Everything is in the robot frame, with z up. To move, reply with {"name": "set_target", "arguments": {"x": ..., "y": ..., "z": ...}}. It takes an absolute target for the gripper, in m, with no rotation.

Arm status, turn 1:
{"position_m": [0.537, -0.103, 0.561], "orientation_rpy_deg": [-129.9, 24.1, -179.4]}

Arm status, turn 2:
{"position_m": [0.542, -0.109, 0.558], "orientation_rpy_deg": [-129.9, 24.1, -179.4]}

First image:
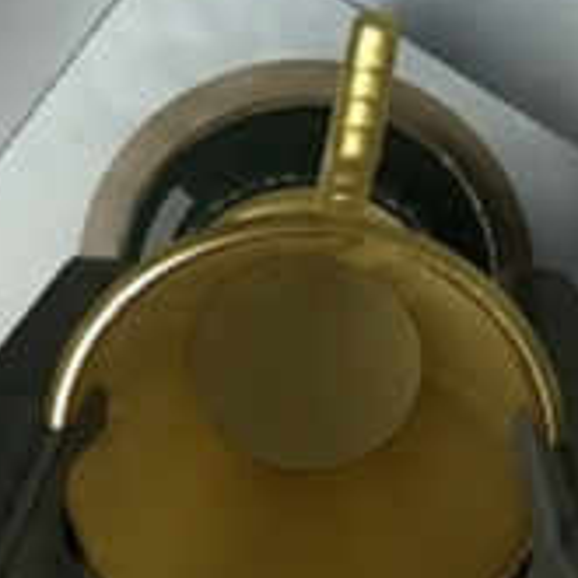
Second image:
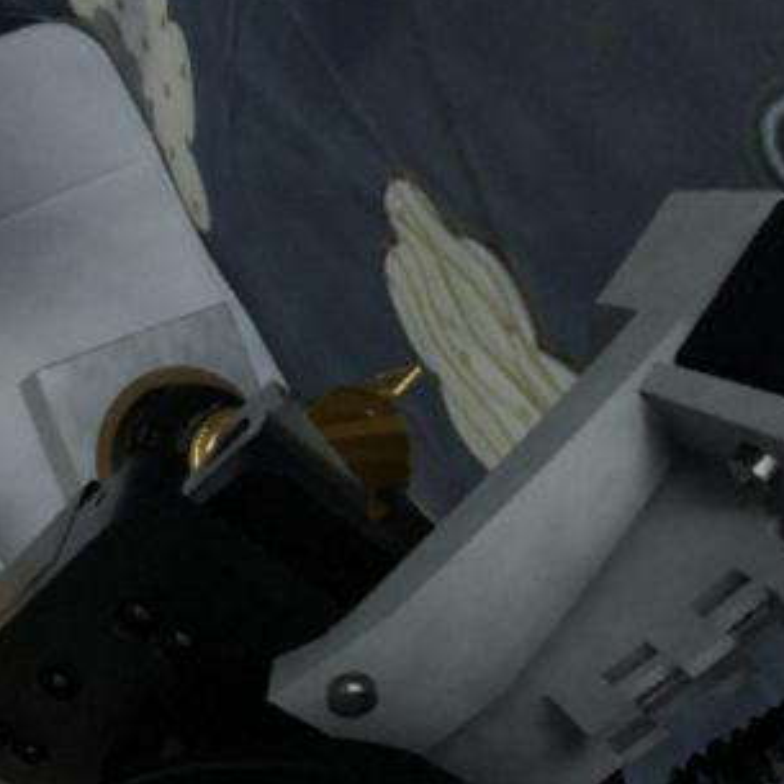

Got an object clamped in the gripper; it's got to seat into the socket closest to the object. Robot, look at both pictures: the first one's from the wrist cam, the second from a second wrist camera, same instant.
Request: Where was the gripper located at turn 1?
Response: [0.537, -0.103, 0.561]

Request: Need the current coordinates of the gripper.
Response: [0.542, -0.109, 0.558]
